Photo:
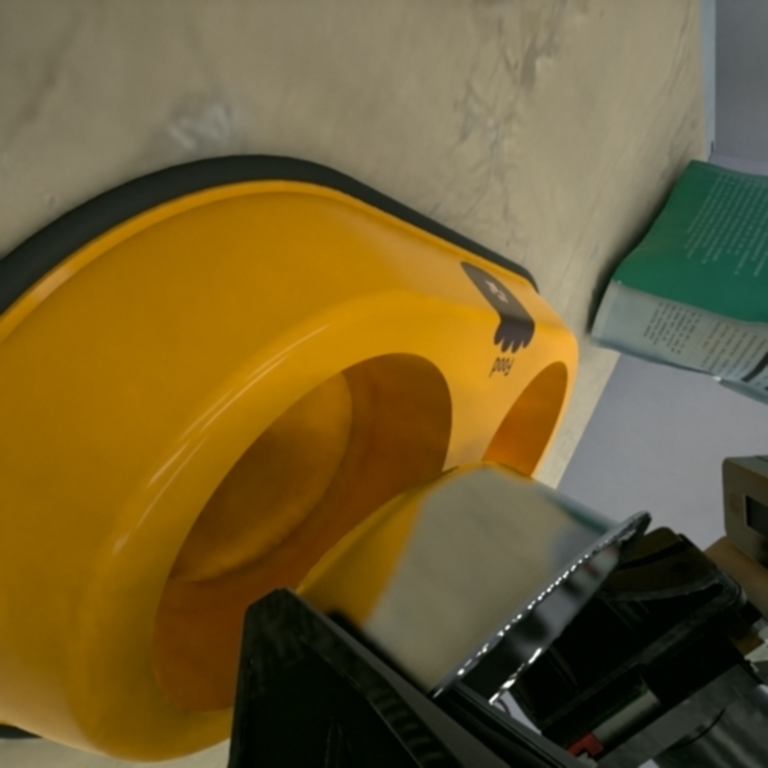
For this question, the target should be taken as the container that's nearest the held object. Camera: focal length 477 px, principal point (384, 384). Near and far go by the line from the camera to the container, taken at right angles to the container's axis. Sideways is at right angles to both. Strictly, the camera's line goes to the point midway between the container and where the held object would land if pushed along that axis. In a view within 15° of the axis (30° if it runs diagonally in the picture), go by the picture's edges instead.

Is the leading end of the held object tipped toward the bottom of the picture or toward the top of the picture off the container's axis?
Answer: up
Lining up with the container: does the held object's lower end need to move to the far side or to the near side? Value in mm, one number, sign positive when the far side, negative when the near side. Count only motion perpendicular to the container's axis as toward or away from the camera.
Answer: -11
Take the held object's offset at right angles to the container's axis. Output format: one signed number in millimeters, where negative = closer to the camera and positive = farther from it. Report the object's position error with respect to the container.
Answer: 11
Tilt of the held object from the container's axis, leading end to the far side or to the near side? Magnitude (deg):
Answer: 0 degrees
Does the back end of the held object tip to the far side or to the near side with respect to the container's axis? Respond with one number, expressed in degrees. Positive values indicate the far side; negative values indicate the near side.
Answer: 0
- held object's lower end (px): (392, 571)
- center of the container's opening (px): (341, 530)
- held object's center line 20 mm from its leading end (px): (432, 623)
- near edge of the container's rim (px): (243, 452)
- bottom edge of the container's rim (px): (206, 712)
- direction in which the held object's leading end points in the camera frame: [-0.59, -0.57, 0.57]
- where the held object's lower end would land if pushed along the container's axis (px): (352, 539)
